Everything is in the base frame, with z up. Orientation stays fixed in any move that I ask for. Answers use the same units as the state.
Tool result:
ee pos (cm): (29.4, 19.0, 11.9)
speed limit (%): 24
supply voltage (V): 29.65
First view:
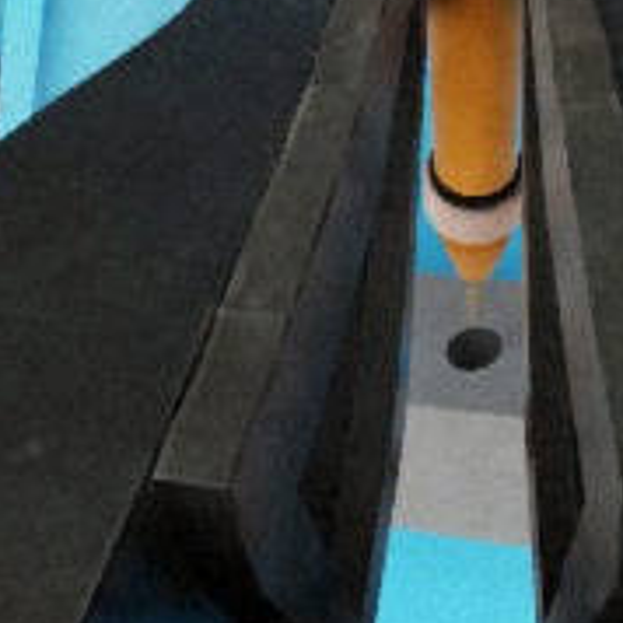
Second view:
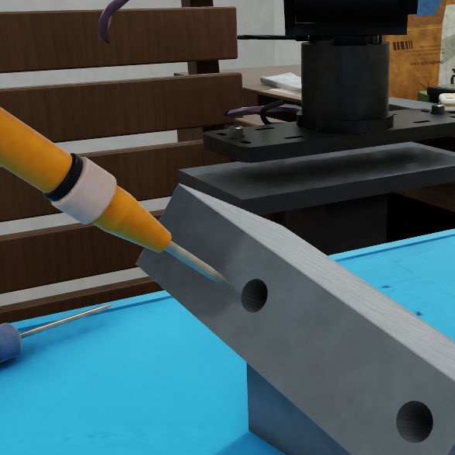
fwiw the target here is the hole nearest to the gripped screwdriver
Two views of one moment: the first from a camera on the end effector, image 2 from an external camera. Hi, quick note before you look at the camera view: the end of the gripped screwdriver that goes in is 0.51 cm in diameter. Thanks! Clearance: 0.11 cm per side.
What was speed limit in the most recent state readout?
24%
